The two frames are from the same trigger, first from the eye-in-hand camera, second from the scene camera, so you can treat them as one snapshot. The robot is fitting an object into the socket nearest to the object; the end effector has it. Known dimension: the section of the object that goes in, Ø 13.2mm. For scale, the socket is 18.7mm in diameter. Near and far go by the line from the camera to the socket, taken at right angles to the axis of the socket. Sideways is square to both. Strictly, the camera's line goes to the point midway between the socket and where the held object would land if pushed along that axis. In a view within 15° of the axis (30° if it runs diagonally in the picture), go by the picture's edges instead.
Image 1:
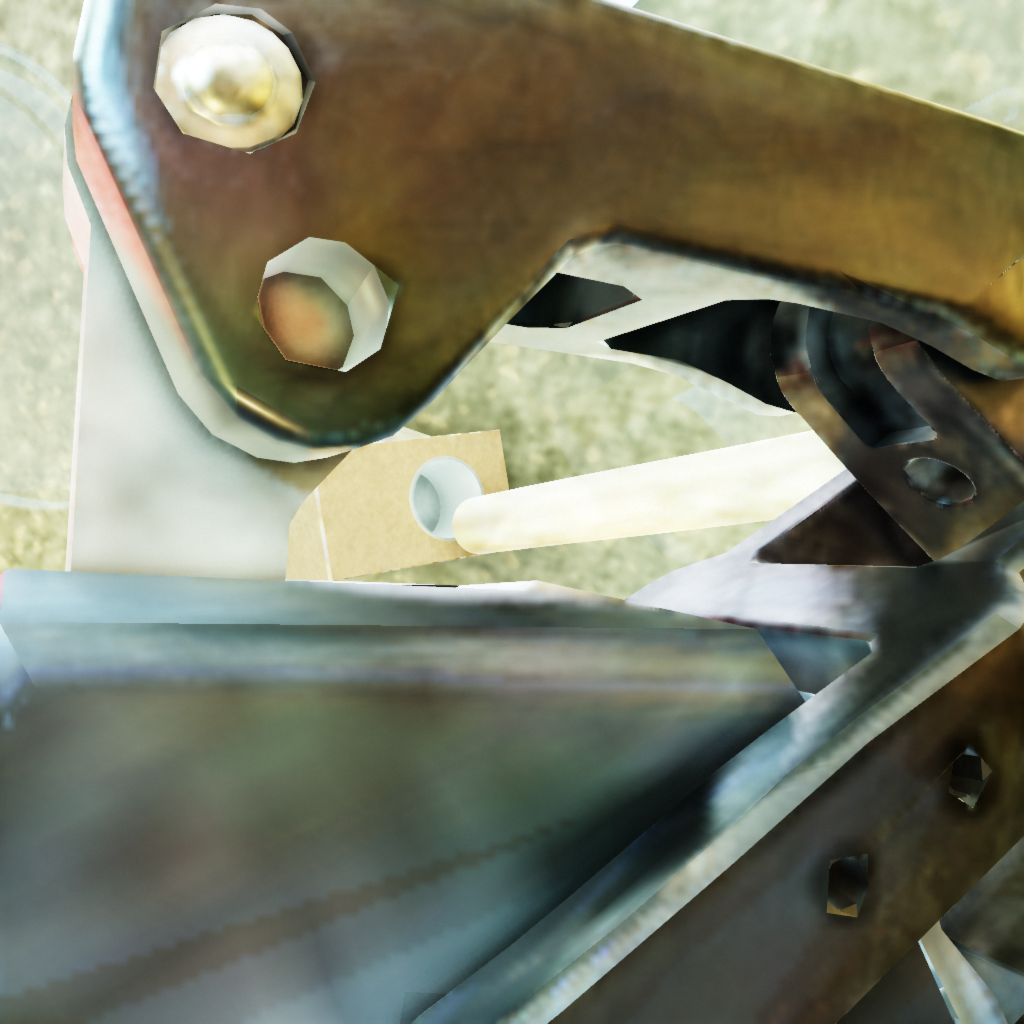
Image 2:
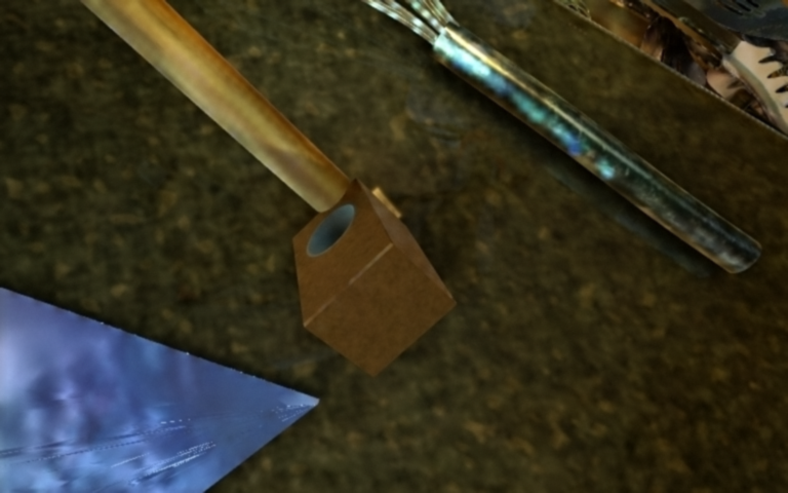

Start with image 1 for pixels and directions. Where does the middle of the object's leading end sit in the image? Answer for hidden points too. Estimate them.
[474, 526]
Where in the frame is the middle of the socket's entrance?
[447, 498]
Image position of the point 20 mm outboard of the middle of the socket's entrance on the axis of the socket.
[493, 488]
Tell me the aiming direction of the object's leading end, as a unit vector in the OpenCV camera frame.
[-0.52, 0.09, 0.85]
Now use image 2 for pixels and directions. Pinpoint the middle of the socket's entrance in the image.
[330, 229]
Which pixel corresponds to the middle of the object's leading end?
[335, 197]
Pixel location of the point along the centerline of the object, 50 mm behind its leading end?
[189, 63]
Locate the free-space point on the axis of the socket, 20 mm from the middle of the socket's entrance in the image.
[279, 183]
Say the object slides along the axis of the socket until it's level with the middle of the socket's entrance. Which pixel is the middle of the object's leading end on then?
[347, 208]
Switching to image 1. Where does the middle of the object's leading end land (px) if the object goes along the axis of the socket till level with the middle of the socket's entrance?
[463, 528]
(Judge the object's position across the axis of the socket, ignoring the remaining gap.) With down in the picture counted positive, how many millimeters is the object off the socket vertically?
7.5 mm
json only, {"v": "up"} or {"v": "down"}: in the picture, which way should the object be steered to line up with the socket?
{"v": "up"}
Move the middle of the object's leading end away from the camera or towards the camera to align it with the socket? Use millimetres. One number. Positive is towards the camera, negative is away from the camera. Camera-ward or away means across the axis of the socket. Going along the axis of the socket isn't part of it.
+2.7
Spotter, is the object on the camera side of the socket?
No
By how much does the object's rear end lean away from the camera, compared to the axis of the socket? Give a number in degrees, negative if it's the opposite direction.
-1
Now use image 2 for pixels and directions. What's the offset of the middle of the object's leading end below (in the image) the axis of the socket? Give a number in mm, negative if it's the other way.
-7.8
